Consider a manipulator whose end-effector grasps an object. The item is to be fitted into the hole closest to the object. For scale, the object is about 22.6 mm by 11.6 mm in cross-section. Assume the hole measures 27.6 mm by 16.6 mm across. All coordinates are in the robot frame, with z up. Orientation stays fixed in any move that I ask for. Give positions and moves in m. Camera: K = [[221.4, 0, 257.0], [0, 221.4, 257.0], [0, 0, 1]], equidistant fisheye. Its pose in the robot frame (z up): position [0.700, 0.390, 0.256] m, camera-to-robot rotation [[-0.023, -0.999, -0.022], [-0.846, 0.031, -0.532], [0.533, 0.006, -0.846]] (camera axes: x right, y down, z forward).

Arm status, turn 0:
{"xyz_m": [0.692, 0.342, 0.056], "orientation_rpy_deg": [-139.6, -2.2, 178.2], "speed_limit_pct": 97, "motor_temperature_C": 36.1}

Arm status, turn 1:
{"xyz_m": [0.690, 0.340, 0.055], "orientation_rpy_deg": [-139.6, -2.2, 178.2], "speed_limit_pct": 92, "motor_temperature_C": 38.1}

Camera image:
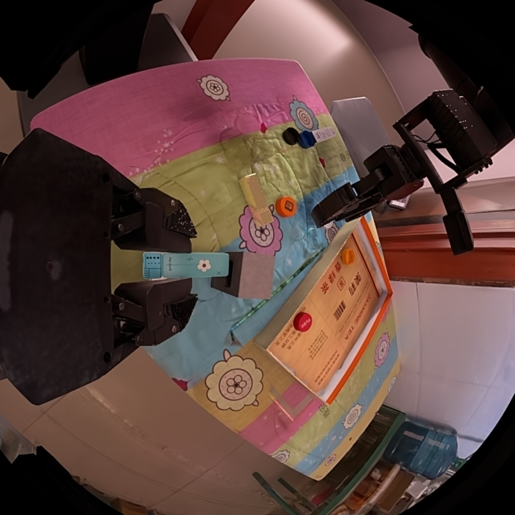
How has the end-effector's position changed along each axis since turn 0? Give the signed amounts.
[-0.002, -0.002, -0.001]
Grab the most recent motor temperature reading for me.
38.1 C
